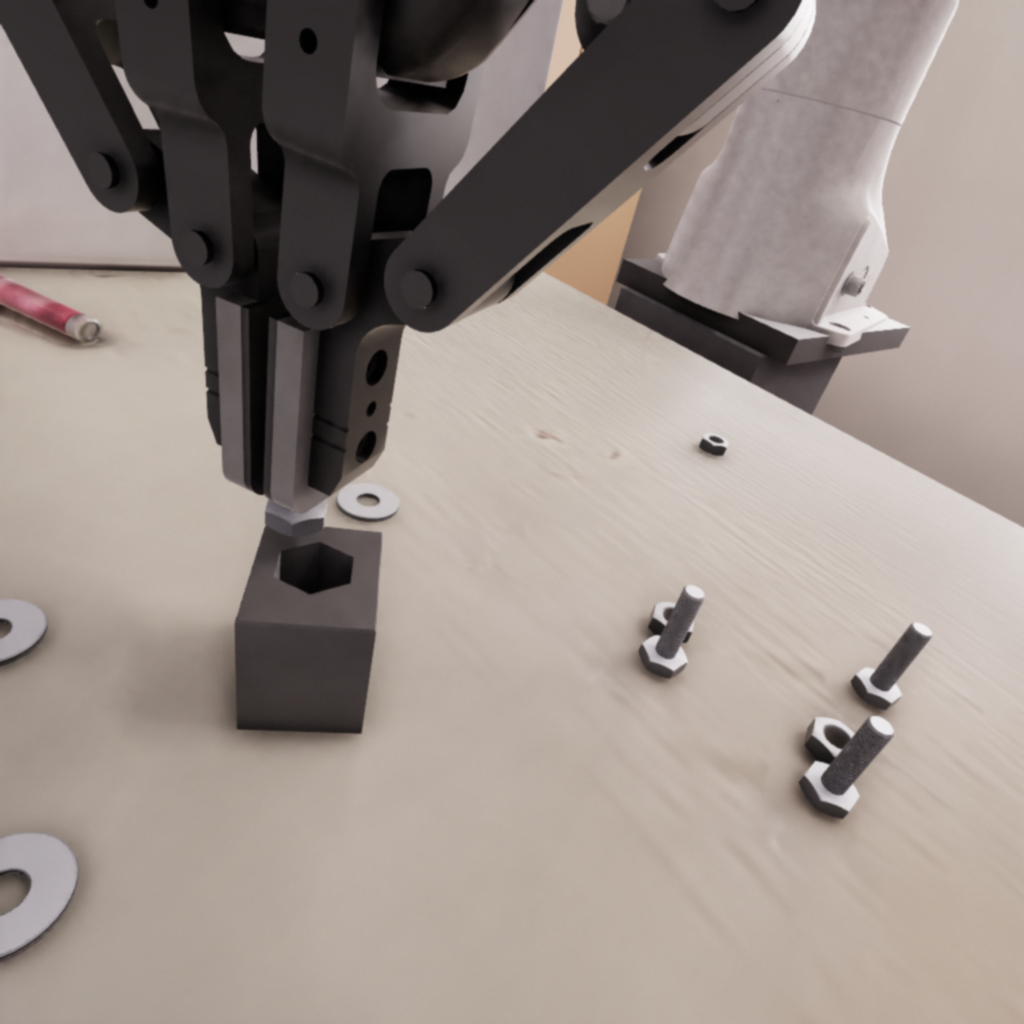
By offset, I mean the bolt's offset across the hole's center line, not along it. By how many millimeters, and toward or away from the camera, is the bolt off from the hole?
6.5 mm away from the camera.

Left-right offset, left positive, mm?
4.3 mm

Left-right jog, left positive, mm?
-4.3 mm

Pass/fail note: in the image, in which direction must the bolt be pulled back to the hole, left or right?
Right
